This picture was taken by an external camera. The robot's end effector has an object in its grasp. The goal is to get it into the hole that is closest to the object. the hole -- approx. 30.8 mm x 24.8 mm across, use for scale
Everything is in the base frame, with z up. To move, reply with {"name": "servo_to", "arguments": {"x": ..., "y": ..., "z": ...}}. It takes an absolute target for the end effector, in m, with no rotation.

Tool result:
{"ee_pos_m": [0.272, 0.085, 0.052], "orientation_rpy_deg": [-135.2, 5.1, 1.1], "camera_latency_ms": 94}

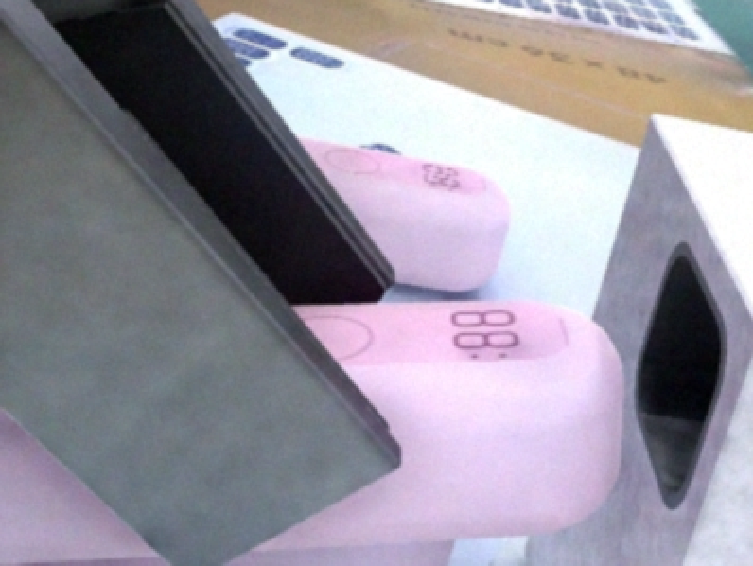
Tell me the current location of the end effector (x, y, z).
[0.272, 0.085, 0.052]
